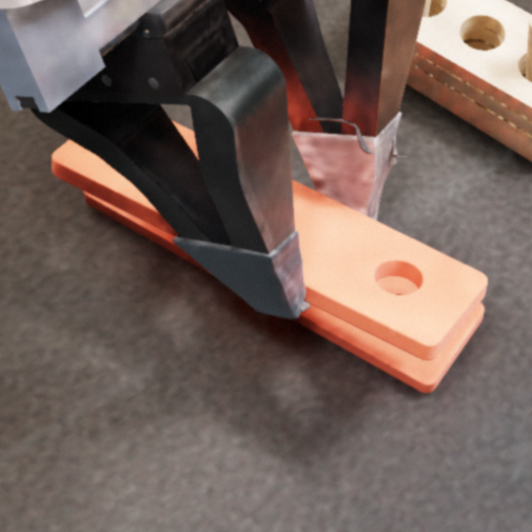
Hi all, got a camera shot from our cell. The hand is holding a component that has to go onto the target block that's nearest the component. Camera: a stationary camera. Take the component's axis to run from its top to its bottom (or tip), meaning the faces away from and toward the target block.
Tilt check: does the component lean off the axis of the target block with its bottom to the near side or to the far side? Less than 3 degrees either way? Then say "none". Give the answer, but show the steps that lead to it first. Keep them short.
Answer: If it were straight, the component would be seen about 34° from end-on
It's seen about 47° from end-on
Its top leans 47 - 34 = 13° to the far side, so its bottom points to the near side
=> Near side
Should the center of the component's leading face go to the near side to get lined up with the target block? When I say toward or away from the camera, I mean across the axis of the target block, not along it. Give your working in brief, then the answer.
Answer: Bottom at (265, 233), target block at (281, 247)
Gap along the axis ≈ 27.0 mm
Pushed straight on, it lands at (265, 290)
Its miss has a component of 42.9 px to the near side
Scale that way ≈ 3.22 px/mm
Offset = 42.9 / 3.22 = 13.3 mm
=> No
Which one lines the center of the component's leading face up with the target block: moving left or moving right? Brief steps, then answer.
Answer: Bottom at (265, 233), target block at (281, 247)
Gap along the axis ≈ 27.0 mm
Pushed straight on, it lands at (265, 290)
Its miss has a component of 15.8 px left
Scale that way ≈ 3.83 px/mm
Offset = 15.8 / 3.83 = 4.1 mm
=> Right
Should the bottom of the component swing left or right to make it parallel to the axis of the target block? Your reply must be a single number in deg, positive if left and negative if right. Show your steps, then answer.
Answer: Bottom at (265, 233)
10 mm back along its center line: (267, 203)
If it were straight, that would be at (264, 210)
The difference has a component of 2.8 px right
At about 4.17 px/mm, that's 2.8 / 4.17 = 0.7 mm
Its top leans asin(0.7 / 10) = 4° that way, so its bottom points left
=> -4
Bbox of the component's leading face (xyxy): [47, 113, 488, 370]
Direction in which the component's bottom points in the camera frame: [-0.13, 0.72, 0.69]
